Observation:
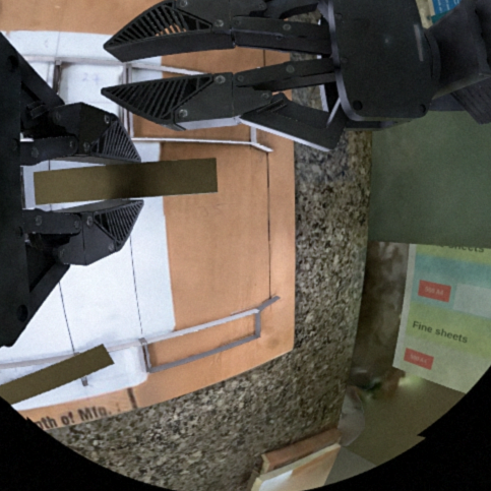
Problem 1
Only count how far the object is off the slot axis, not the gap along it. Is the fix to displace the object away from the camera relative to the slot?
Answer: No

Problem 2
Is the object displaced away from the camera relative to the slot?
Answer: Yes

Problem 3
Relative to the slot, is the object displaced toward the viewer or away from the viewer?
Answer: Away from the viewer

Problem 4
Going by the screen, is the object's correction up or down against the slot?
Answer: The correction is down on the screen.
